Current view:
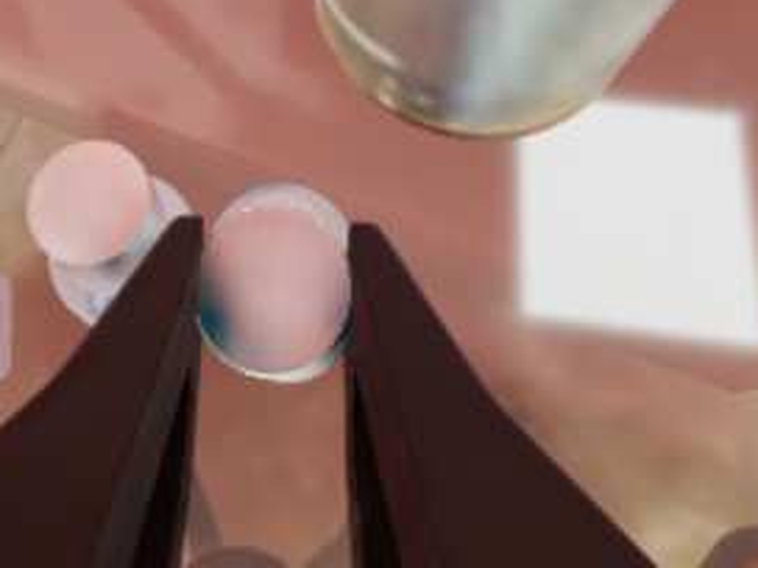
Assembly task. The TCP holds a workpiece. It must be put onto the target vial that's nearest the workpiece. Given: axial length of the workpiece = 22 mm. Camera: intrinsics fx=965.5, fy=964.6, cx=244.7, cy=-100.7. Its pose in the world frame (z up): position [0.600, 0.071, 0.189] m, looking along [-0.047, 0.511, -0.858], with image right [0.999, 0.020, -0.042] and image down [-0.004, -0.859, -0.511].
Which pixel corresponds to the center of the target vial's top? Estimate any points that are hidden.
(280, 235)
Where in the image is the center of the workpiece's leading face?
(287, 307)
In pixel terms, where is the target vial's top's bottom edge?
(281, 283)
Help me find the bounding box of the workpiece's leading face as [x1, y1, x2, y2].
[220, 236, 355, 382]
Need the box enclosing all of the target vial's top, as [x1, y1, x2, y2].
[236, 190, 325, 283]
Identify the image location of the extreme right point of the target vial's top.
(325, 235)
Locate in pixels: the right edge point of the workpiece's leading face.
(355, 306)
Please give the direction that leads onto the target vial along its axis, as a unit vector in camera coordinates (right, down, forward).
[0.04, 0.51, 0.86]
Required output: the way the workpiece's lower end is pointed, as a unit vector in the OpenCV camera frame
[0.11, 0.46, 0.88]
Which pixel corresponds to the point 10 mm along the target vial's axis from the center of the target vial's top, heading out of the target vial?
(280, 219)
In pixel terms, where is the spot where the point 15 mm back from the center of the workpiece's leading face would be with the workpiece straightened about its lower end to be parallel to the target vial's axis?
(286, 286)
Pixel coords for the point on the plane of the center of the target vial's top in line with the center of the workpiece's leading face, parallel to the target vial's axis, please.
(287, 318)
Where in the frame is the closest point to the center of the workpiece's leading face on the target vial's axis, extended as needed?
(280, 218)
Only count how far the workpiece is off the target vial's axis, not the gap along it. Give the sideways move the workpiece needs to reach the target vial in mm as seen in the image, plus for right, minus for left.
-0.7 mm
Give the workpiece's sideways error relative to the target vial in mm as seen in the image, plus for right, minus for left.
+0.7 mm
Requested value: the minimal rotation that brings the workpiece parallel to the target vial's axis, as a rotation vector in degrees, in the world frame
[-3, 4, 0]
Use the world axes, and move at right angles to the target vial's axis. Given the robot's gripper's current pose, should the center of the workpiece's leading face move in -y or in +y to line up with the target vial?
+y
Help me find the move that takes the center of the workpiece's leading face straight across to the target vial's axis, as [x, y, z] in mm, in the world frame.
[-1.0, 10.6, 0.0]
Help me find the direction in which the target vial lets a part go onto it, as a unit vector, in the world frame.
[0.00, 0.00, -1.00]
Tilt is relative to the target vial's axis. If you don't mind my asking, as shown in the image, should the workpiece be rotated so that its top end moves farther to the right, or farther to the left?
Its top end should move 4° farther to the right.
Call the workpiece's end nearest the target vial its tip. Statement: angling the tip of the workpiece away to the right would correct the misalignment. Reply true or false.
false
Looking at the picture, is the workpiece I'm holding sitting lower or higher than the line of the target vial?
lower
